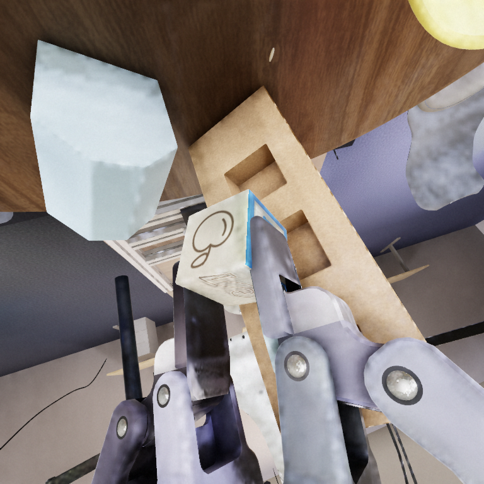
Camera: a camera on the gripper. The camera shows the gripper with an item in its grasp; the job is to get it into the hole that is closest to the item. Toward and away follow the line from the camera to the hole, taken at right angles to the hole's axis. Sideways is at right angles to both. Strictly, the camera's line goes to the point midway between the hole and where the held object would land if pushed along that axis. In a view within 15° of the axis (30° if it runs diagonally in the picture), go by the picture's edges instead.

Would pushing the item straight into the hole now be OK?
No. Swing the item's back end 9° toward the bottom of the picture and 13° nearer to the camera, pivoting on its leading end. Turn it 15° anticlockwise, as seen from its back end. Shift the item 13 mm toward the top of the picture and 1 mm nearer to the camera. Then guide it straight in.
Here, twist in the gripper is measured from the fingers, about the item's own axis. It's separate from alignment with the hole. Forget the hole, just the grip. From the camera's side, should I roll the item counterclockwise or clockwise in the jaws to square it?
counterclockwise
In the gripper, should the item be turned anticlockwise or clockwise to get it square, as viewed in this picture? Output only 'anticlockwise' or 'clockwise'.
anticlockwise
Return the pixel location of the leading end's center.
(257, 268)
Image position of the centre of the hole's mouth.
(286, 251)
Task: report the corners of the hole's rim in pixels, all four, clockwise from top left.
(249, 239), (301, 208), (332, 265), (270, 294)
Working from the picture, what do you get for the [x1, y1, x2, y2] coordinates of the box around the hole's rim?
[249, 208, 332, 294]
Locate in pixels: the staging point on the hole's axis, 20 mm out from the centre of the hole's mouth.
(270, 240)
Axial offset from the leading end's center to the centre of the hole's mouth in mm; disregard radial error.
17 mm
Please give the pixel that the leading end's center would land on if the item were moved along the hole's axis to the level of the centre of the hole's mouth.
(272, 273)
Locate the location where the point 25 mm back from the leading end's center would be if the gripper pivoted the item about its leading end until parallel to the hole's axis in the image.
(224, 257)
